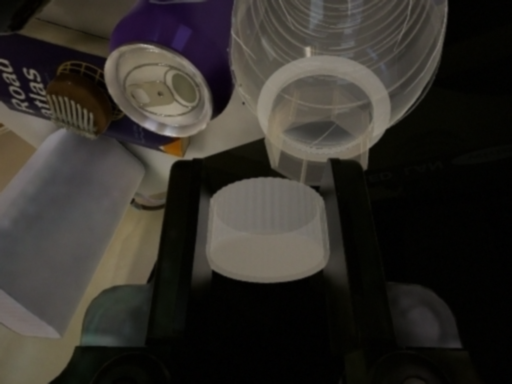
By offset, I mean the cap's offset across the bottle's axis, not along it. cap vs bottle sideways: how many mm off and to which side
9.2 mm, left
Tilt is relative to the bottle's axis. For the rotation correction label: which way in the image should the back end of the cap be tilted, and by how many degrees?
Left, 11°
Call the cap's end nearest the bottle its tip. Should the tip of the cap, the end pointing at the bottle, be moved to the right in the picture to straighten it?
Yes
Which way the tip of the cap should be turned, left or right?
It should be turned to the right.
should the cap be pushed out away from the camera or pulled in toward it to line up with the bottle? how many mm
pulled in toward the camera, 14.7 mm
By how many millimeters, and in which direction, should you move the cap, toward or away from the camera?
14.7 mm toward the camera
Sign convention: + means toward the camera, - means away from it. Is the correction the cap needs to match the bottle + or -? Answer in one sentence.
The correction is +.
